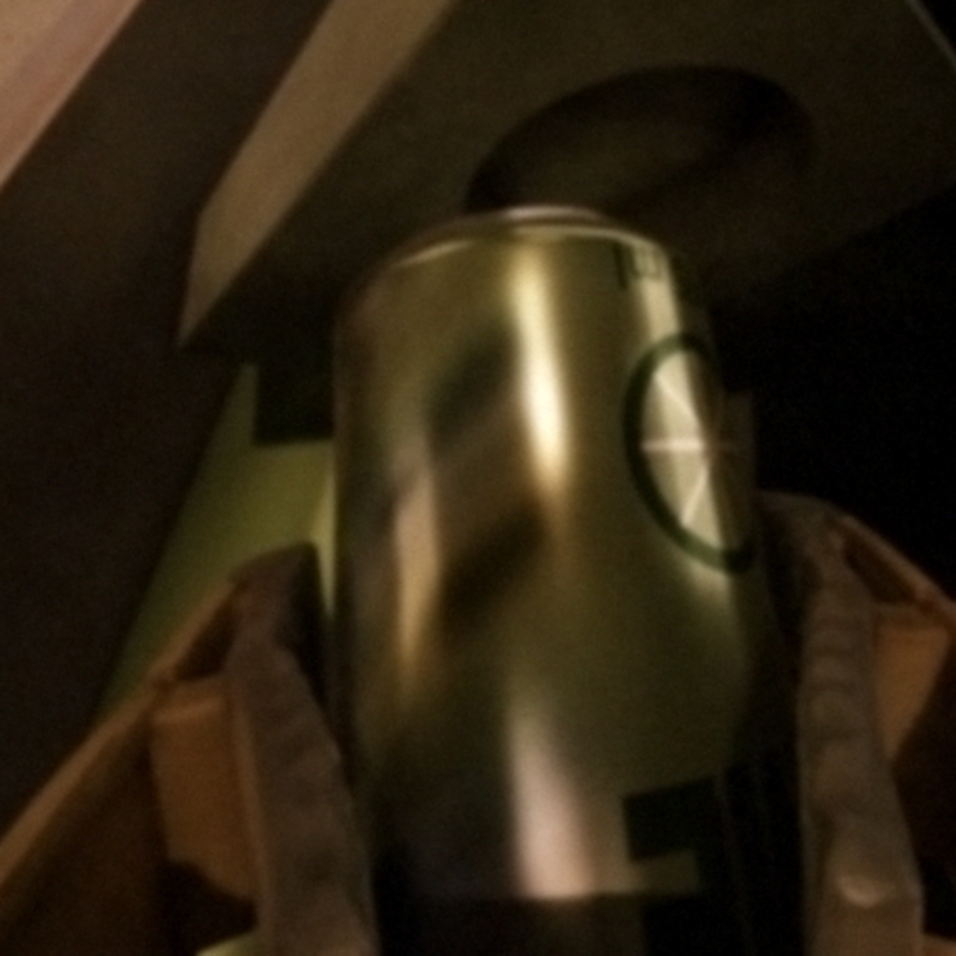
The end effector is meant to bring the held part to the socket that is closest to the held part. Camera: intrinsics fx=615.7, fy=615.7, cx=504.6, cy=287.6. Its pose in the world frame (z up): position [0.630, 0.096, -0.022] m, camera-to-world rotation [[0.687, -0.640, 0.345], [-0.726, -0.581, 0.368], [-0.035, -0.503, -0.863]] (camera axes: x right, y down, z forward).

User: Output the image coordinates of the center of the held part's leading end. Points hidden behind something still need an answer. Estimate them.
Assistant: (512, 268)

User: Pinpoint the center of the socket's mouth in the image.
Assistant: (633, 205)

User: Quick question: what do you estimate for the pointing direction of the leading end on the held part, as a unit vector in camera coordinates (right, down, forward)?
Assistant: [-0.10, -0.93, 0.36]

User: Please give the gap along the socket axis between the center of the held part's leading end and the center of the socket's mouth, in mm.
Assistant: 11.2

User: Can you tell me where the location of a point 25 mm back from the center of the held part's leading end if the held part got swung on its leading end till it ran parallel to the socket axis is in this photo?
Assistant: (529, 391)

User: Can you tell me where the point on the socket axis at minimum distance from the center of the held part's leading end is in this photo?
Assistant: (646, 252)

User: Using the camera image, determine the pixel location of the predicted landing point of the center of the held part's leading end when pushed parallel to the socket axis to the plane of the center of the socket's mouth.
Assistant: (506, 221)

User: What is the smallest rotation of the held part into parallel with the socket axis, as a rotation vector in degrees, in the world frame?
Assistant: [-7, 6, 1]

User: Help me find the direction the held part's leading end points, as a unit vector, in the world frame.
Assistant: [0.65, 0.74, 0.16]

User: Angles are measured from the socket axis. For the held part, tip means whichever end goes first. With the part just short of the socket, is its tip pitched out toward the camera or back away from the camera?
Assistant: Out toward the camera

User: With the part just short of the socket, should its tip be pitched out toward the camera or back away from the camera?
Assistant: Back away from the camera

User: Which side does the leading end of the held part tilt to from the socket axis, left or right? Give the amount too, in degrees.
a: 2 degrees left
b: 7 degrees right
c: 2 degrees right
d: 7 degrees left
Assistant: c

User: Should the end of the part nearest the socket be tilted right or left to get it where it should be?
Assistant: left

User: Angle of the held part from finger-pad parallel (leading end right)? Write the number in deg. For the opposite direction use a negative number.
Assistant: -1

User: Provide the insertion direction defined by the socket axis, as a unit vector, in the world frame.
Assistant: [0.65, 0.76, 0.00]

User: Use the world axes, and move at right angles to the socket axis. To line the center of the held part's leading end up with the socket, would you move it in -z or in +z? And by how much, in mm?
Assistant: 0.4 mm +z

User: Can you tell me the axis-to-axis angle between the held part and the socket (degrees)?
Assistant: 9
